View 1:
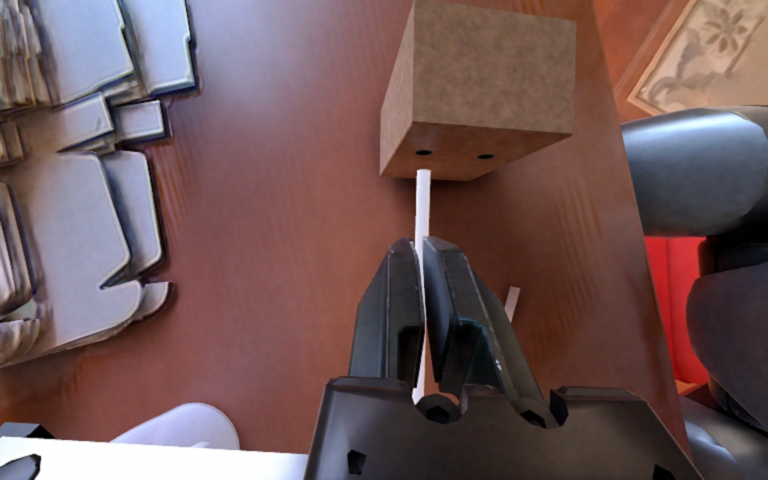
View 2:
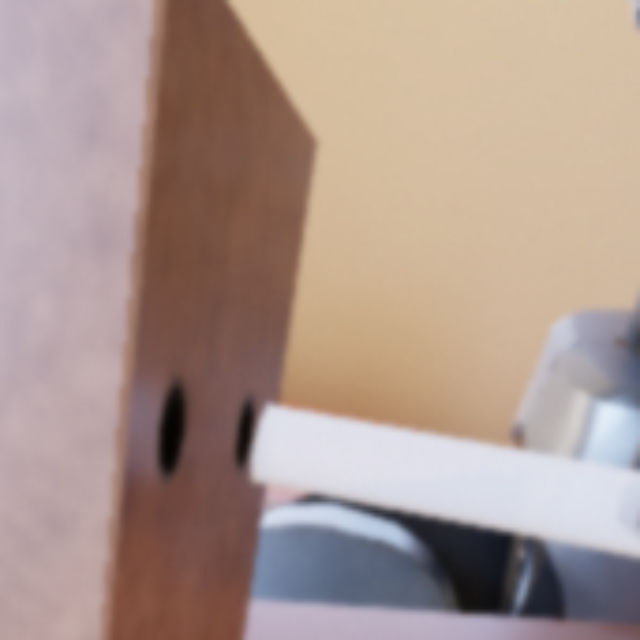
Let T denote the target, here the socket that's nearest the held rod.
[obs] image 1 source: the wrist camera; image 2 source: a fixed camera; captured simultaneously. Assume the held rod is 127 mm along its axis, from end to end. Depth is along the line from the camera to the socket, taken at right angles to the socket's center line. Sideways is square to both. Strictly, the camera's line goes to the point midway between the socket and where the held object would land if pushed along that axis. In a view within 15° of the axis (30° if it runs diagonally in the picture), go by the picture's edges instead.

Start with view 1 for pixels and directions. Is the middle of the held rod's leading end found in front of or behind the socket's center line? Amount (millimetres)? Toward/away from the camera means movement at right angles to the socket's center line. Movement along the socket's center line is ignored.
behind, 0.2 mm
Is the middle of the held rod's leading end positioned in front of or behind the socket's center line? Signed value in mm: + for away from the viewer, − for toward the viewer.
0.2
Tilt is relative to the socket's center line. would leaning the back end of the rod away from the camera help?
no
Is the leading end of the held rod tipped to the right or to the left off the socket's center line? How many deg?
0°
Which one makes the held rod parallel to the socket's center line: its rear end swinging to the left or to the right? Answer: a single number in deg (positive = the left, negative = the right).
0
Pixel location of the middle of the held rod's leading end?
[423, 170]
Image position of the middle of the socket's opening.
[423, 152]
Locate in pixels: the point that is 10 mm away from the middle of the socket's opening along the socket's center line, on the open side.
[423, 178]
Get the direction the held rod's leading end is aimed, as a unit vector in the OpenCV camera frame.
[0.01, -1.00, -0.09]
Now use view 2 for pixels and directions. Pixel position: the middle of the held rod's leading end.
[261, 443]
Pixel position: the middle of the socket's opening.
[172, 431]
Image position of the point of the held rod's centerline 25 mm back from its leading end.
[613, 509]
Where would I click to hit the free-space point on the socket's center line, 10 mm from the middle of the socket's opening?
[304, 446]
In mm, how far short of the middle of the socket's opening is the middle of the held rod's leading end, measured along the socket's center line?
6.8 mm
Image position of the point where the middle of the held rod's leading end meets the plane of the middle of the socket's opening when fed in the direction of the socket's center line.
[173, 433]
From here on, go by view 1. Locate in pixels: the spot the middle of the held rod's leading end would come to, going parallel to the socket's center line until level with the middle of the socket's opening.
[424, 153]
